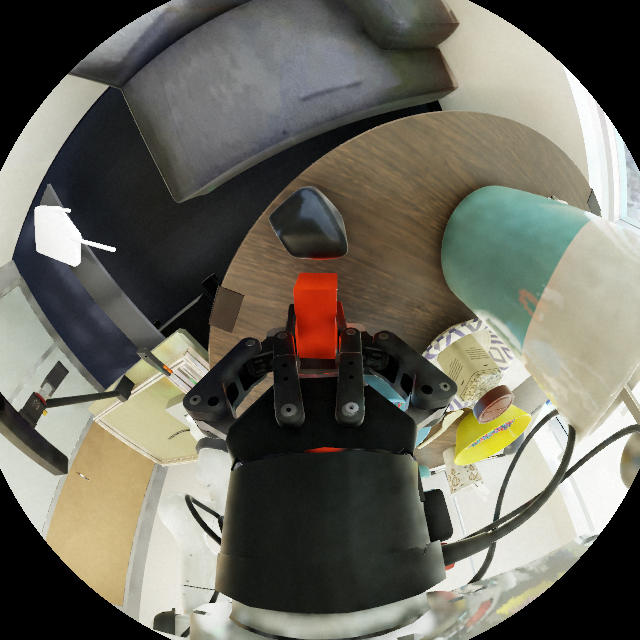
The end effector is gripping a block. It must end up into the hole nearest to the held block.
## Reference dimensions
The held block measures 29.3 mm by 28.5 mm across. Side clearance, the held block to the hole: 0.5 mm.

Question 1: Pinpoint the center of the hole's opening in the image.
[318, 355]
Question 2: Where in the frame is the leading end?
[318, 347]
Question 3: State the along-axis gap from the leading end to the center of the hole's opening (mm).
2
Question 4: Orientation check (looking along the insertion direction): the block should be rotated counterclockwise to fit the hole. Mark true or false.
True
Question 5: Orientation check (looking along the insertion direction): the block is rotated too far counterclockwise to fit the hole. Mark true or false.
False
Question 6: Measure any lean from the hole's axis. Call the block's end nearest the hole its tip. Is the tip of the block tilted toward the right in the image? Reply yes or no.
yes
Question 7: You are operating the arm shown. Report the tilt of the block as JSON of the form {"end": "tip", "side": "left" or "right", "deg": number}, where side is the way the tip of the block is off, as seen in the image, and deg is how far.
{"end": "tip", "side": "right", "deg": 3.2}
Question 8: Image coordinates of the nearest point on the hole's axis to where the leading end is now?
[318, 354]
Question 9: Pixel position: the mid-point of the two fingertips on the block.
[315, 313]
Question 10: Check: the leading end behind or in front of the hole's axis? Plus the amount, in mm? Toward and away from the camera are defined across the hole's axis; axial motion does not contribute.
9 mm behind
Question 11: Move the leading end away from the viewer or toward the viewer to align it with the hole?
Toward
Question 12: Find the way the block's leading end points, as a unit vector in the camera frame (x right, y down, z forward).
[0.02, 0.84, 0.55]
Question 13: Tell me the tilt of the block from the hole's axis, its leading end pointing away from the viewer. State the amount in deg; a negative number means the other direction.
-0.3
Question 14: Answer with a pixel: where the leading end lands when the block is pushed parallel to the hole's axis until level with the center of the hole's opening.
[318, 348]
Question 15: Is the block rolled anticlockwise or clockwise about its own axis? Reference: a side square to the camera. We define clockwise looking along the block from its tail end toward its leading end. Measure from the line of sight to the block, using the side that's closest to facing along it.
Clockwise
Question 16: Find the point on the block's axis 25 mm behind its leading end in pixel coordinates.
[317, 321]
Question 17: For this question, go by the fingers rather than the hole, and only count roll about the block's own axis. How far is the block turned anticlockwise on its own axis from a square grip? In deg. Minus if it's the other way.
-6.6
